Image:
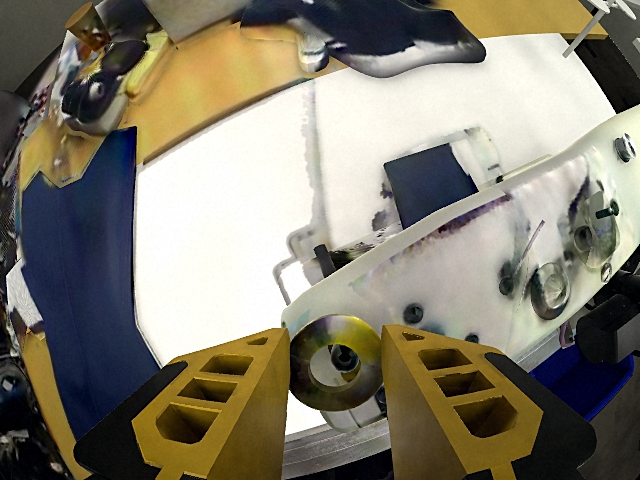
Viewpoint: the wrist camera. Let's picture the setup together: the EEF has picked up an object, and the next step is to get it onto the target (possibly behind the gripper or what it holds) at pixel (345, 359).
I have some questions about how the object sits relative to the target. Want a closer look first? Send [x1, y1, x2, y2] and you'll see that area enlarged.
[240, 290, 400, 450]
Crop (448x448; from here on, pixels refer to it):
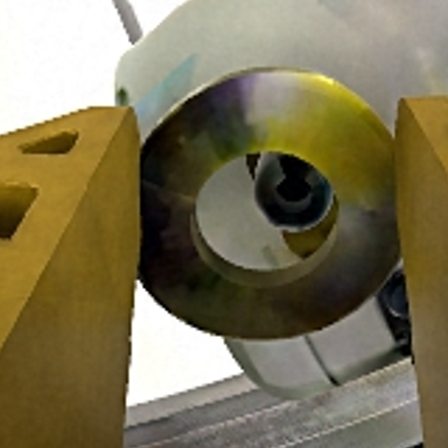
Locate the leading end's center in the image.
(263, 205)
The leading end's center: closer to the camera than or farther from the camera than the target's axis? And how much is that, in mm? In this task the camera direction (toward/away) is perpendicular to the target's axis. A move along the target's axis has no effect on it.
1.8 mm closer
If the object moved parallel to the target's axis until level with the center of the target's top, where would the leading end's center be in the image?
(264, 182)
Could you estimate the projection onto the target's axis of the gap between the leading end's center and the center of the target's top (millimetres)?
11.4
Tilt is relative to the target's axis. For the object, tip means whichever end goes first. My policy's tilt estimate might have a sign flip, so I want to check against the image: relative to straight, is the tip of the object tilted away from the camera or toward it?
The tip is tilted toward the camera.
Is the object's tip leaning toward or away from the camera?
It's leaning toward the camera.
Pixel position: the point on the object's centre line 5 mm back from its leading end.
(263, 219)
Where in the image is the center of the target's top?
(294, 194)
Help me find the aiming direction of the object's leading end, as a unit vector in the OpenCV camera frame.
[0.05, 0.06, 1.00]
